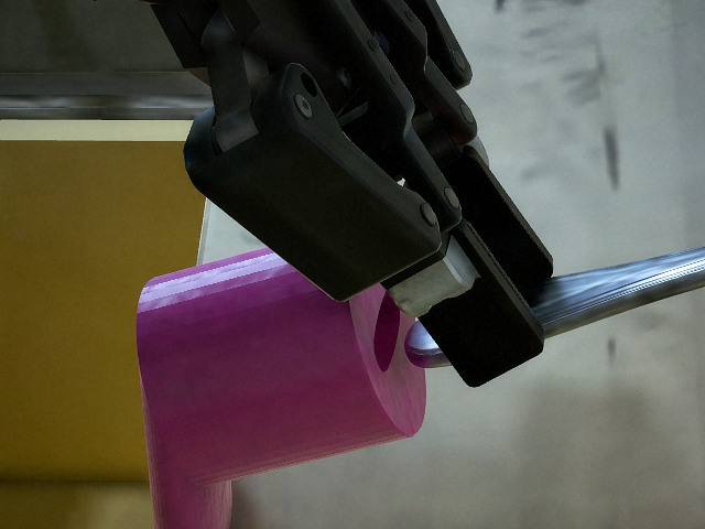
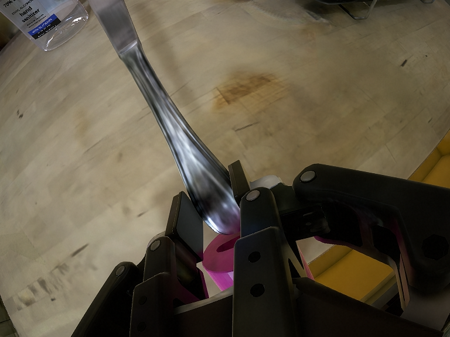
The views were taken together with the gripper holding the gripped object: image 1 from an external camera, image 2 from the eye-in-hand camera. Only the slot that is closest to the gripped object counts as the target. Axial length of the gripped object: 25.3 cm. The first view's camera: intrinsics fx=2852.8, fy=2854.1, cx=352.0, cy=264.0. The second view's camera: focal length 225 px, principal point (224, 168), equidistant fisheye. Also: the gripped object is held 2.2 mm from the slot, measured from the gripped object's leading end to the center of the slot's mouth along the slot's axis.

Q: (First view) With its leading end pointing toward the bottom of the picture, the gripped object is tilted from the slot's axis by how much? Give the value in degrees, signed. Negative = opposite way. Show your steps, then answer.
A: Leading end at (405, 346)
50 mm back along its center line: (604, 292)
If it were straight, that would be at (604, 295)
The difference has a component of 2.3 px toward the top of the picture
At about 4.29 px/mm, that's 2.3 / 4.29 = 0.5 mm
Its tail end leans asin(0.5 / 50) = 1° that way, so its leading end points toward the bottom of the picture
Final answer: 1
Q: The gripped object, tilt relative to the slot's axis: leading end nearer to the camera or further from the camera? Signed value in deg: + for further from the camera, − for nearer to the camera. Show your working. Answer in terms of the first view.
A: Leading end at (405, 346)
50 mm back along its center line: (604, 292)
If it were straight, that would be at (604, 295)
The difference has a component of 0.7 px further from the camera
At about 0.9 px/mm, that's 0.7 / 0.9 = 0.8 mm
Its tail end leans asin(0.8 / 50) = 1° that way, so its leading end points nearer to the camera
Final answer: -1
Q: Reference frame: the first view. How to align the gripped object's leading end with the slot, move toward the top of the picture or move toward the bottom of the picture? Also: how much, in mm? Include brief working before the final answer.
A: Leading end at (405, 346), slot at (387, 329)
Gap along the axis ≈ 2.2 mm
Pushed straight in, it lands at (396, 348)
Its miss has a component of 20.8 px toward the bottom of the picture
Scale that way ≈ 4.21 px/mm
Offset = 20.8 / 4.21 = 4.9 mm
Final answer: up, 4.9 mm
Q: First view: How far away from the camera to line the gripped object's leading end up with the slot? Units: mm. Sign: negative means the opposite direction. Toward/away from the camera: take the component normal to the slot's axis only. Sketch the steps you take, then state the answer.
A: The first view: leading end at (405, 346), slot at (387, 329)
The second view: leading end at (238, 231), slot at (241, 239)
Let g be the gap along the axis, d the offset away from the first view's camera, and s the offset downward in the first view
s ≈ 4.9 mm
In the first view it looks 3.1 mm out along the axis: 0.96 g + 0.28 d = 3.1
In the second view it looks 0.5 mm across the axis (right is positive): -0.75 d + 0.66 s = 0.5
Solving: g = 2.2 mm, d = 3.6 mm
Final answer: -3.6
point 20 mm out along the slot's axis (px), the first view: (466, 308)
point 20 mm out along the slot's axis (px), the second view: (224, 209)
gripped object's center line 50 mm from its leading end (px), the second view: (192, 156)
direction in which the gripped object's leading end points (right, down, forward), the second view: [0.50, 0.85, 0.15]
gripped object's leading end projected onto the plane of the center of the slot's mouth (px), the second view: (240, 234)
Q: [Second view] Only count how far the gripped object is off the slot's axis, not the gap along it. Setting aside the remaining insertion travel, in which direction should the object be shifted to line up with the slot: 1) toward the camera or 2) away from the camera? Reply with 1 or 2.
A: 1
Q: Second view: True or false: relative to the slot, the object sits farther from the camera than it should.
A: True
